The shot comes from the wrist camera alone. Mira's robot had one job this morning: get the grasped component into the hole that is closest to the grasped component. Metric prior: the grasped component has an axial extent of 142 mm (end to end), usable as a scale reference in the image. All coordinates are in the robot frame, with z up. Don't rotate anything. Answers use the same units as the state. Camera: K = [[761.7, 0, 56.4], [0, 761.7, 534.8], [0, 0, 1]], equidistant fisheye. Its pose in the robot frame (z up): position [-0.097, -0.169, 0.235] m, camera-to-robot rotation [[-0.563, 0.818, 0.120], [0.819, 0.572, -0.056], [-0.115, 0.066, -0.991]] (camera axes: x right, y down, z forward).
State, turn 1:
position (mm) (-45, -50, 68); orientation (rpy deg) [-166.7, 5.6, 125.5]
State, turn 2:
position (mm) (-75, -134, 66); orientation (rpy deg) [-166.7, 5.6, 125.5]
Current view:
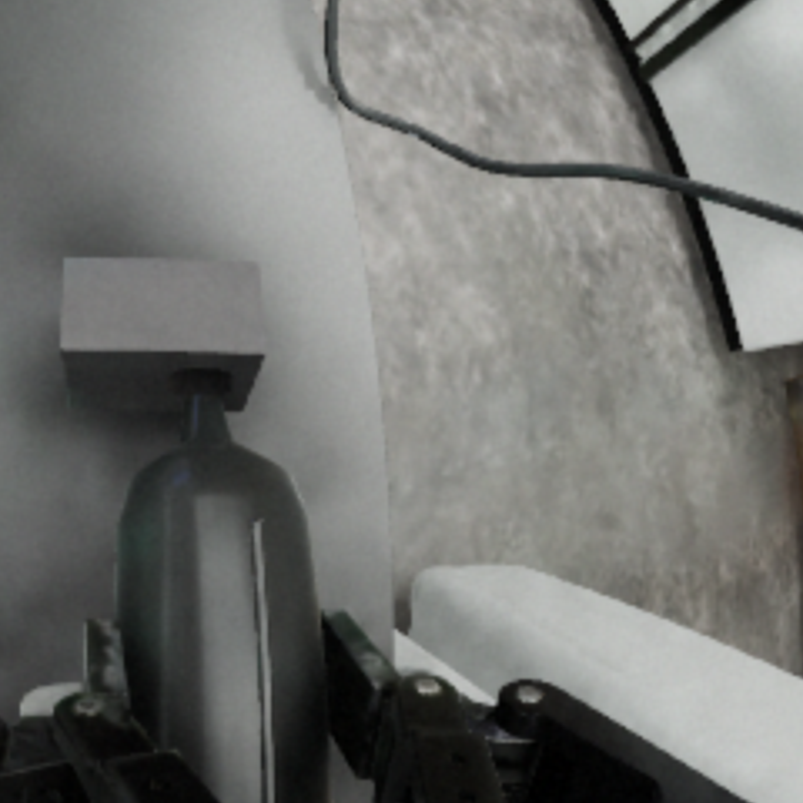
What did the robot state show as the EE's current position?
(-75, -134, 66)
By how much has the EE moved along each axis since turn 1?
(-30, -84, -2)
